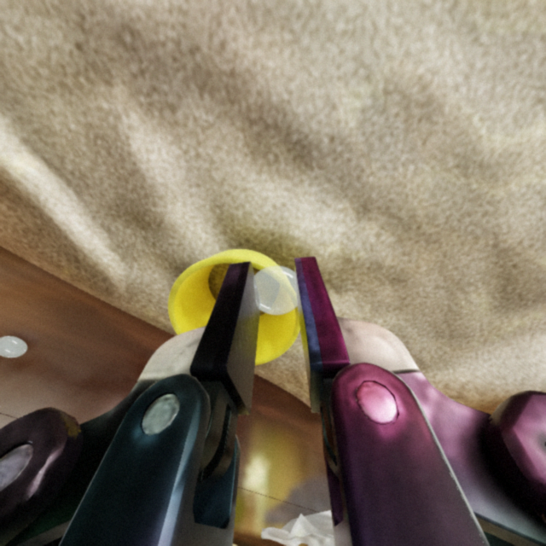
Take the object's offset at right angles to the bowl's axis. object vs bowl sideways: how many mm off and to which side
13.4 mm, right

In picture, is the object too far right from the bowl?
Yes

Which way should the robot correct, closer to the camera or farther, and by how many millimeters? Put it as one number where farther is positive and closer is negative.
+23.8 mm

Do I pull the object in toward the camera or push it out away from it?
Push it out away from the camera, 23.8 mm.

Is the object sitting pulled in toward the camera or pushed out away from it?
Pulled in toward the camera, 23.8 mm.
